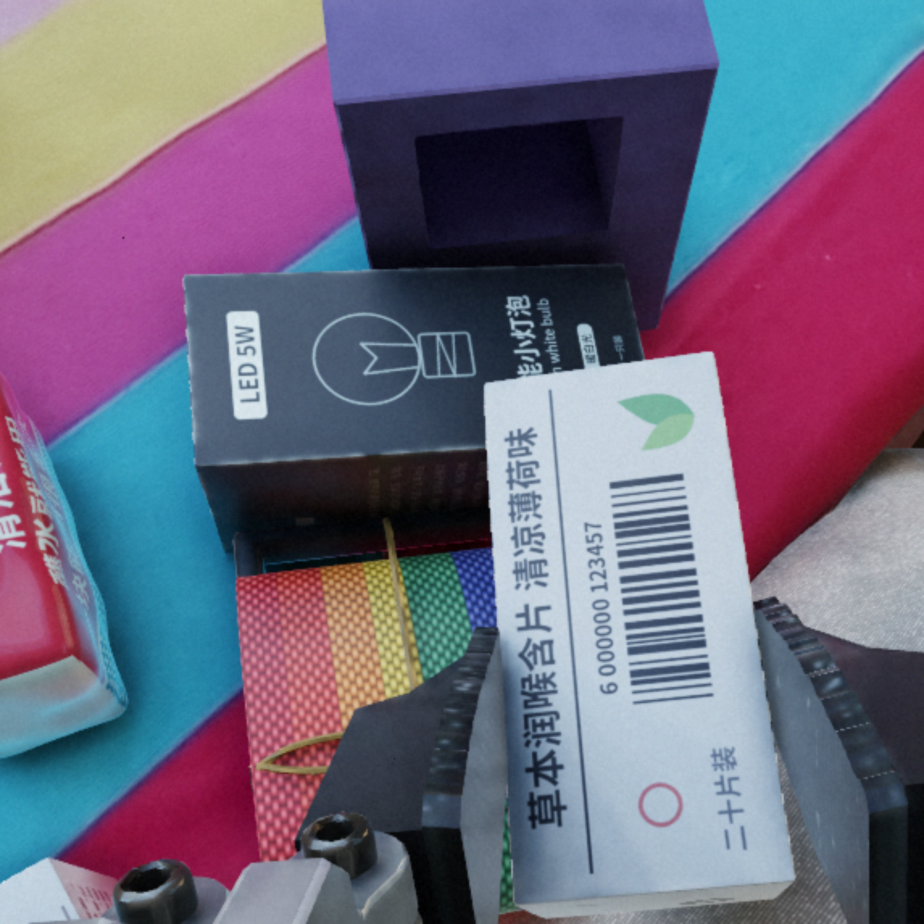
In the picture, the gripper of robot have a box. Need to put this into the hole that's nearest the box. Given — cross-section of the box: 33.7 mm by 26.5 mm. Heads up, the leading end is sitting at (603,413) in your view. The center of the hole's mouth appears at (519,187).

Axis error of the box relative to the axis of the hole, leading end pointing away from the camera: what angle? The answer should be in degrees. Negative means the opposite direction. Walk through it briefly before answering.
If it were straight, the box would be seen about 62° from end-on
It's seen about 58° from end-on
Its tail end leans 62 - 58 = 4° nearer to the camera, so its leading end points further from the camera
So: 4

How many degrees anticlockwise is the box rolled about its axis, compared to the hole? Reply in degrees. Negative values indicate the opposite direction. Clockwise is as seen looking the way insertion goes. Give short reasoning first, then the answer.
Across its leading end, its midline runs from (498,427) to (711,398)
Matched to the hole, that would run from (496,418) to (709,407)
So it's rolled about 9° anticlockwise
So: 9

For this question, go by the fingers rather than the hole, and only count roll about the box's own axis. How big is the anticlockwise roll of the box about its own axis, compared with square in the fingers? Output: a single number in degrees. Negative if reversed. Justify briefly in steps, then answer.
Across its leading end, its midline runs from (498,427) to (711,398)
Square in the fingers, that would run from (497,424) to (711,401)
So it's rolled about 3° anticlockwise
So: 3

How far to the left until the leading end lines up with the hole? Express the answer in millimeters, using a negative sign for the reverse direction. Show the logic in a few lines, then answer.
Leading end at (603,413), hole at (519,187)
Gap along the axis ≈ 51.8 mm
Pushed straight in, it lands at (552,146)
Its miss has a component of 40.2 px to the right
Scale that way ≈ 5.72 px/mm
Offset = 40.2 / 5.72 = 7.0 mm
So: 7.0

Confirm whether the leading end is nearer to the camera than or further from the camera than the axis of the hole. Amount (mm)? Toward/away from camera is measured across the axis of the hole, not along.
7.8 mm nearer

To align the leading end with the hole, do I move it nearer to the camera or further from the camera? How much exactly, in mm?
7.8 mm further

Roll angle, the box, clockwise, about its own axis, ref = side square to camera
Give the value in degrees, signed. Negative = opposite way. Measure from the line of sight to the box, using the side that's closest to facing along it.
-1

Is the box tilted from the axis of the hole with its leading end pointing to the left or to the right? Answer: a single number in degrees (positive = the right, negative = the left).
4

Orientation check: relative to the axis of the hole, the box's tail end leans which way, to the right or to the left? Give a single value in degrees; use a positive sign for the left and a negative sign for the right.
4
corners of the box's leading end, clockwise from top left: (482,380), (713,347), (709,441), (511,467)
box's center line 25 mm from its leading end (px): (619,559)
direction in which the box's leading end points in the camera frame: [-0.07, -0.93, 0.35]
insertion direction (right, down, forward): [-0.15, -0.94, 0.30]
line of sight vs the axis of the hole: 49°
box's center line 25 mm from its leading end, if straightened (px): (631,561)
